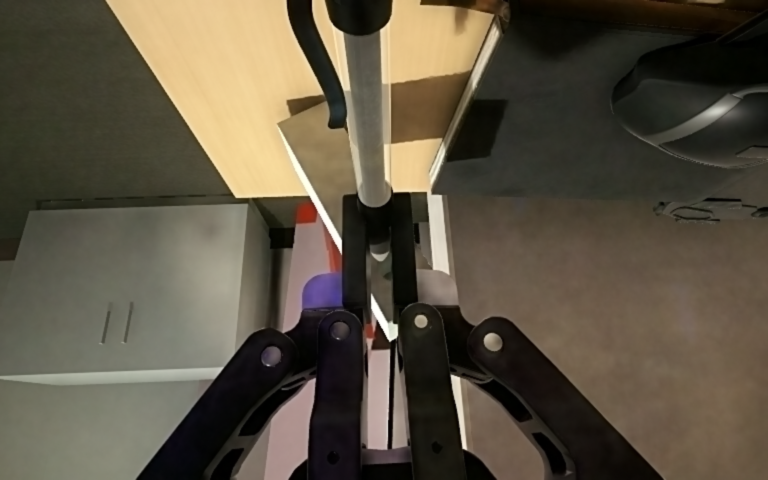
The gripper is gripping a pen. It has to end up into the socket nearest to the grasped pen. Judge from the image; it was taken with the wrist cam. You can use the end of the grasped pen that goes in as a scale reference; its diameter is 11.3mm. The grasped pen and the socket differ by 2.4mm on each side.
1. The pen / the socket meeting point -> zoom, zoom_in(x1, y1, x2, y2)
zoom_in(330, 200, 450, 320)
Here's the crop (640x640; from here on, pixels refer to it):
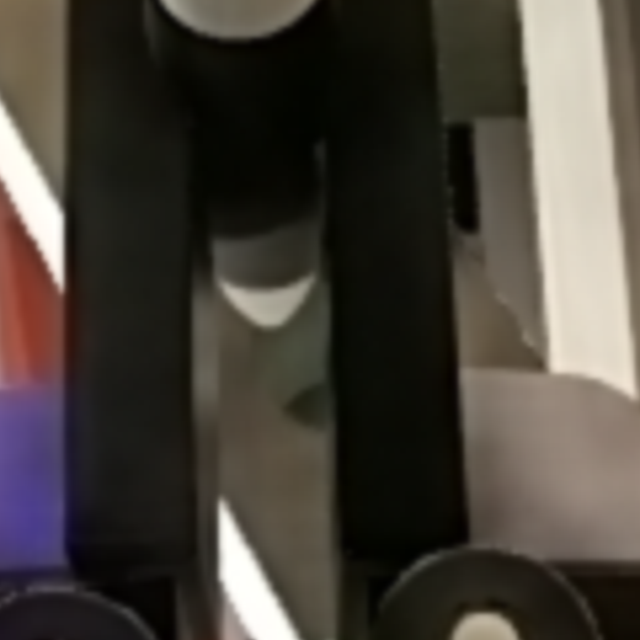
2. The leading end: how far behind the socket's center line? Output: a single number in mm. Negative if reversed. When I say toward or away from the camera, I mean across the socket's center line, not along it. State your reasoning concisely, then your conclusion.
Leading end at [269, 304], socket at [344, 345]
Gap along the axis ≈ 25.0 mm
Pushed straight in, it lands at [279, 403]
Its miss has a component of 54.3 px toward the viewer
Scale that way ≈ 10.99 px/mm
Offset = 54.3 / 10.99 = 4.9 mm
Final answer: -4.9
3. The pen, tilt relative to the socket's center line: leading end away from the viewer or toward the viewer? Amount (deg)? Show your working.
If it were straight, the pen would be seen about 20° from end-on
It's seen about 20° from end-on
Its back end leans 20 - 20 = 0°
Final answer: 0°
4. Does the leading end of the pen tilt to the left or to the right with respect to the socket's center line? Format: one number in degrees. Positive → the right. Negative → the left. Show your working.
Leading end at [269, 304]
30 mm back along its center line: [254, 146]
If it were straight, that would be at [252, 146]
The difference has a component of 2.1 px to the right
At about 15.49 px/mm, that's 2.1 / 15.49 = 0.1 mm
Its back end leans asin(0.1 / 30) = 0° that way
Final answer: 0
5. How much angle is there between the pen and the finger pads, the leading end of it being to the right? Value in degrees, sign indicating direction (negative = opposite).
0
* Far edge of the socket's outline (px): [338, 258]
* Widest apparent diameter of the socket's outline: 186 px
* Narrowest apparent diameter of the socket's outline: 175 px
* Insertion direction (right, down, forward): [0.03, 0.38, 0.93]
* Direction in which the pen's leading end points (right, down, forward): [0.02, 0.38, 0.93]
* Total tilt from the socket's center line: 0°
